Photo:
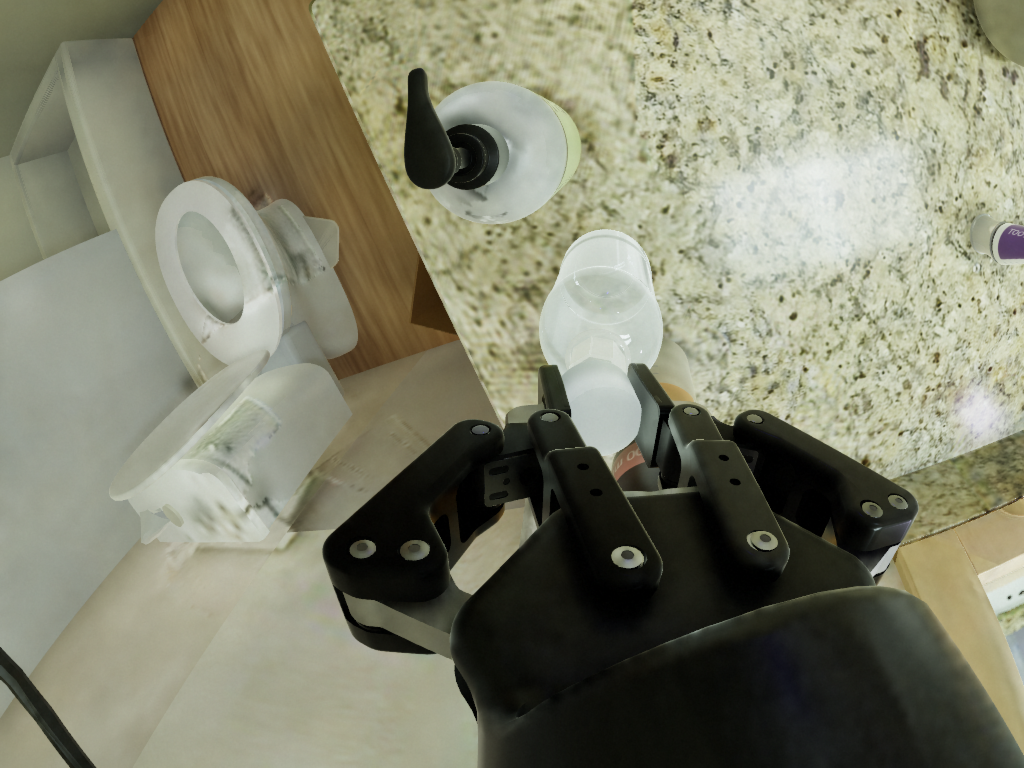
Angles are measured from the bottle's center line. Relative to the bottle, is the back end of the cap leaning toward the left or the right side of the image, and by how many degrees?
Toward the right side, 14 degrees

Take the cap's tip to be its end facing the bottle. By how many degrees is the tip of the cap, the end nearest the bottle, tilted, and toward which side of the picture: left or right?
14° to the left

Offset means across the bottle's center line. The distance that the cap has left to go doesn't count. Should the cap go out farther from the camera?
Yes

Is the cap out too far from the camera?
No
